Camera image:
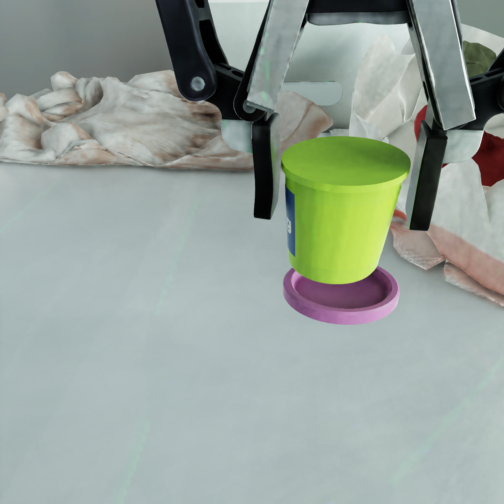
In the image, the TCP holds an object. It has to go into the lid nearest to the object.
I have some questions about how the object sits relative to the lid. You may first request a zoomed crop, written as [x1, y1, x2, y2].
[180, 100, 470, 390]
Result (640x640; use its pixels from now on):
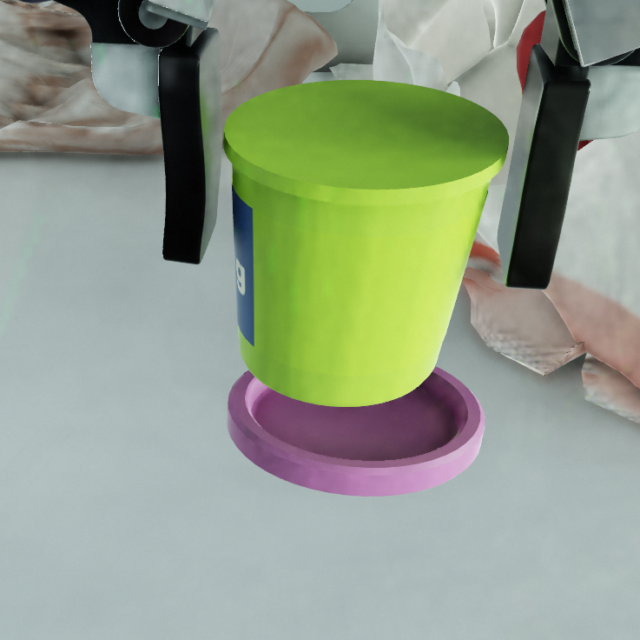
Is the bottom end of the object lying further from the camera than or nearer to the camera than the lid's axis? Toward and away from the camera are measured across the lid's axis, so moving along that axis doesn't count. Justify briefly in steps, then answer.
Lower end at [336, 352], lid at [354, 401]
Gap along the axis ≈ 13.1 mm
Pushed straight in, it lands at [332, 409]
Its miss has a component of 9.9 px nearer to the camera
Scale that way ≈ 2.62 px/mm
Offset = 9.9 / 2.62 = 3.8 mm
Final answer: nearer
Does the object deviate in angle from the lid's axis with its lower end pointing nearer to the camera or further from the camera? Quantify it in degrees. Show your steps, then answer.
Lower end at [336, 352]
30 mm back along its center line: [347, 215]
If it were straight, that would be at [347, 207]
The difference has a component of 6.8 px nearer to the camera
At about 2.08 px/mm, that's 6.8 / 2.08 = 3.3 mm
Its top leans asin(3.3 / 30) = 6° that way, so its lower end points further from the camera
Final answer: further, 6°
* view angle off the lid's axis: 59°
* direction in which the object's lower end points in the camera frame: [0.03, 0.82, 0.57]
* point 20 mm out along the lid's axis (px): [362, 313]
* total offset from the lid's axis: 5.7 mm
